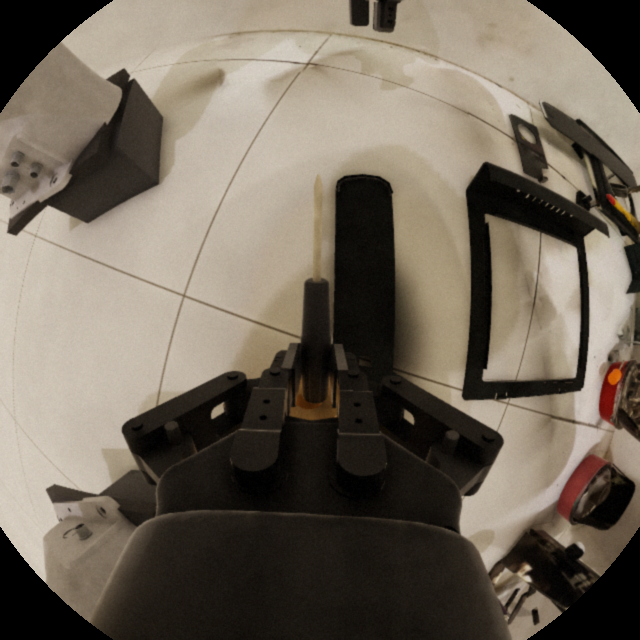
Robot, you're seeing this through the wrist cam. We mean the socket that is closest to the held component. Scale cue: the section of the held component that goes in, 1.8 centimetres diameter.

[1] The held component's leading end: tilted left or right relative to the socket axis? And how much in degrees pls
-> 1 deg right
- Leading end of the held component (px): (315, 397)
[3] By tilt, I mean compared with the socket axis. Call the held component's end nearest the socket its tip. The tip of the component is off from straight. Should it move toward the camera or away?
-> toward
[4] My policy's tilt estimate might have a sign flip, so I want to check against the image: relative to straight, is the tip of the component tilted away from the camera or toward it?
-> The tip is tilted away from the camera.
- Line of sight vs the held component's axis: 46 deg
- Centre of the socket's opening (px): (308, 400)
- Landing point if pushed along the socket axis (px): (315, 400)
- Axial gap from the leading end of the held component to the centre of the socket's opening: 0.0028 m
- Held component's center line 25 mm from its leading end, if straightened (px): (316, 365)
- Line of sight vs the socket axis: 52 deg
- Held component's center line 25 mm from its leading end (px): (315, 368)
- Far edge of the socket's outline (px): (308, 392)
